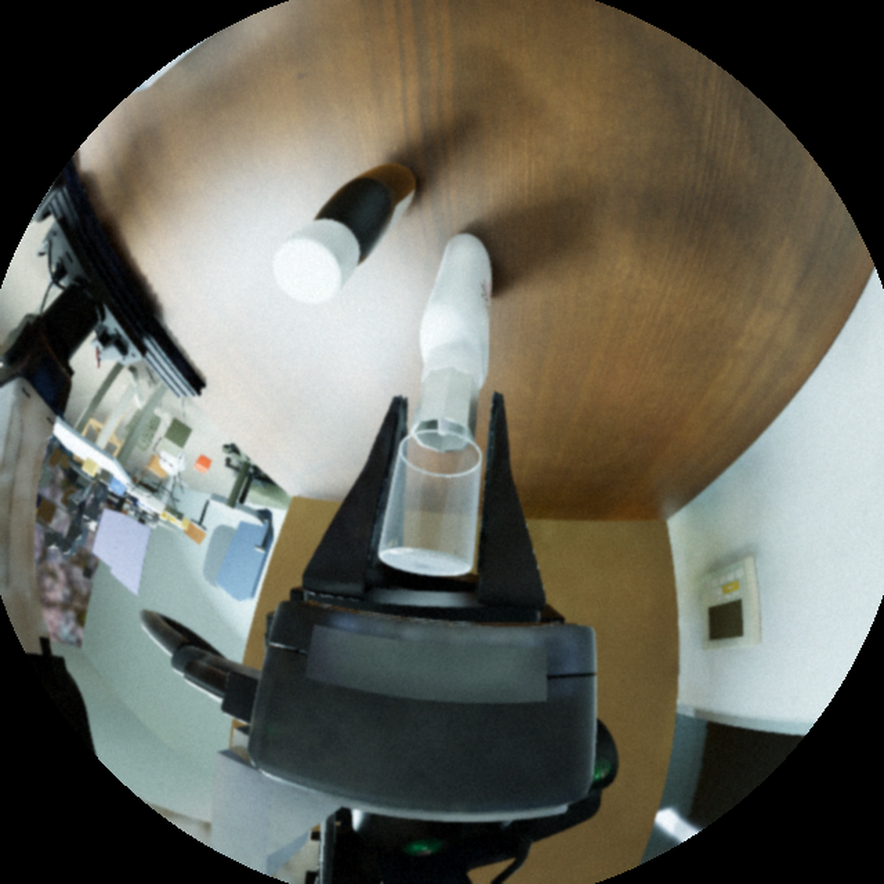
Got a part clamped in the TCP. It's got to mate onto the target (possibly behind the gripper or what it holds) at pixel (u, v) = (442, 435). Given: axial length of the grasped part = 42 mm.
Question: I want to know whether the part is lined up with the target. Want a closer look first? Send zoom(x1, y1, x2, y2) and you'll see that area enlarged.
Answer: zoom(290, 350, 570, 630)
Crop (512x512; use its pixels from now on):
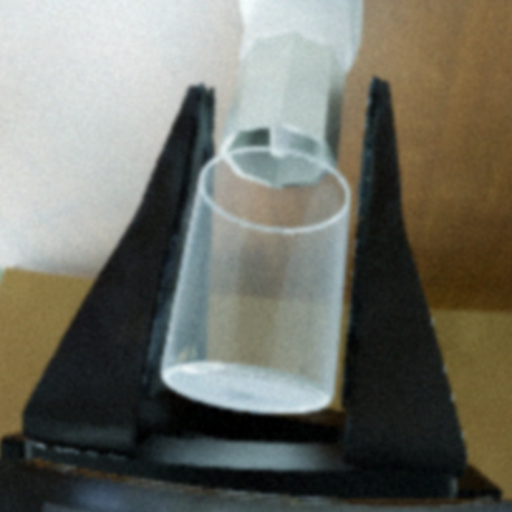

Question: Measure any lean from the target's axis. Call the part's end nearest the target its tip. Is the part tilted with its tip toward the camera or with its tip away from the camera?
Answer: It's tilted 3° with its tip away from the camera.

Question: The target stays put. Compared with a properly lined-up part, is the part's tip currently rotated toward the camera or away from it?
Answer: The tip is rotated 3° away from the camera.

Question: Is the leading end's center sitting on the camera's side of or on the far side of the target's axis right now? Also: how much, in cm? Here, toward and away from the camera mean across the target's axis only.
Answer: Camera's side, 0.23 cm

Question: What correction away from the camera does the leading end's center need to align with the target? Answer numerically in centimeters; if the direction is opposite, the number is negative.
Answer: 0.23
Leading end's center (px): (274, 192)
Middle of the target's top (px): (277, 157)
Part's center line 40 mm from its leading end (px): (247, 384)
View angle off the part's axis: 57°
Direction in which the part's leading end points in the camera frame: [0.12, -0.81, 0.57]
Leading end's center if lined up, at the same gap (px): (271, 197)
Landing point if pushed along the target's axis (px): (280, 152)
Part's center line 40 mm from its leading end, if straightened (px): (244, 386)
